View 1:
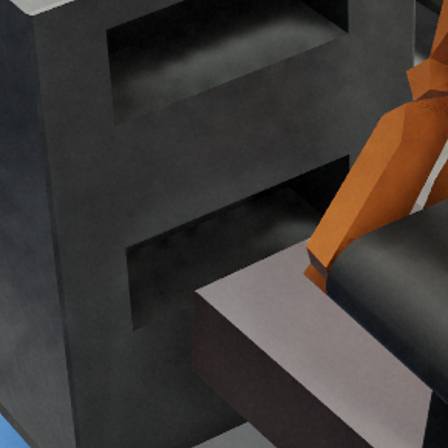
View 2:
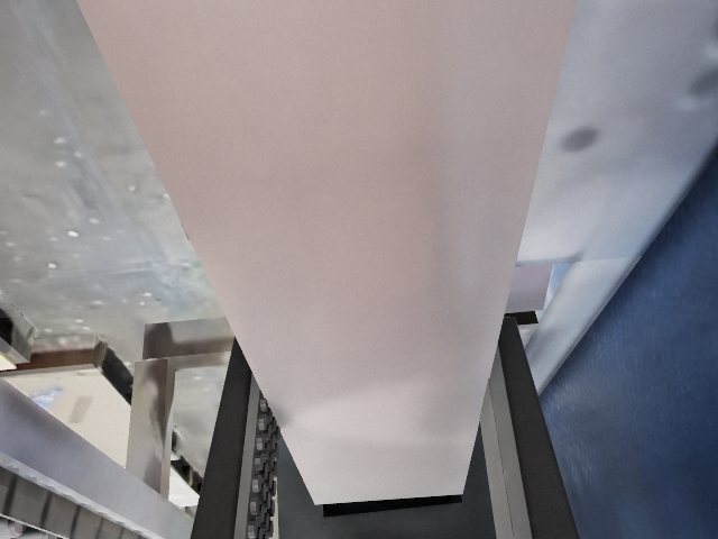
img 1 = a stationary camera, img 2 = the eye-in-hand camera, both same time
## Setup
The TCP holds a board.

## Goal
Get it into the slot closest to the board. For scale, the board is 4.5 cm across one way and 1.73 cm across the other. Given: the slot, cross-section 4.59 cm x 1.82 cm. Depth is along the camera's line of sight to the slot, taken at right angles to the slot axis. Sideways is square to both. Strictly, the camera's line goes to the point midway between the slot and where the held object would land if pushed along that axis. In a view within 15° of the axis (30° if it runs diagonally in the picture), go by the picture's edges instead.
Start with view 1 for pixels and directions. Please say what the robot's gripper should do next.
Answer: Tilt the board's tail end 6° toward the viewer, pivoting on its leading end. Roll it 3° anticlockwise, as seen from its tail end. Move the board 1.5 mm toward the bottom of the picture and 1.0 mm toward the viewer. Then slide it straight in.
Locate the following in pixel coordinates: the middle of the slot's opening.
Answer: (241, 242)
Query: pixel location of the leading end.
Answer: (299, 280)
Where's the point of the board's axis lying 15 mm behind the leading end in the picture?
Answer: (357, 329)
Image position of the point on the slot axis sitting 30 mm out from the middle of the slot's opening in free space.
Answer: (343, 331)
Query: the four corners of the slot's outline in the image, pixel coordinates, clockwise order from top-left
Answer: (125, 248), (349, 154), (350, 236), (132, 331)
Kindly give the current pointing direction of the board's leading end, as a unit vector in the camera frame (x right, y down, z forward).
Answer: [-0.55, -0.52, 0.66]
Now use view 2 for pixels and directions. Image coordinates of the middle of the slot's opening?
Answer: (389, 481)
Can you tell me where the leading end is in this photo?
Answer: (386, 470)
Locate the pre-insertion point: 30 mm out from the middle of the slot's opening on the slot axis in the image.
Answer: (395, 457)
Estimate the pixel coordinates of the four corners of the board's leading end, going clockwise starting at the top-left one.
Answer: (314, 449), (454, 438), (462, 494), (314, 504)
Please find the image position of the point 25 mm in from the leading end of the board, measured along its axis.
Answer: (383, 442)
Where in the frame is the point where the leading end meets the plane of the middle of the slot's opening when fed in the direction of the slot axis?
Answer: (384, 481)
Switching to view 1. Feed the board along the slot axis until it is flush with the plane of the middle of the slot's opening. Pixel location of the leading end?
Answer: (250, 238)
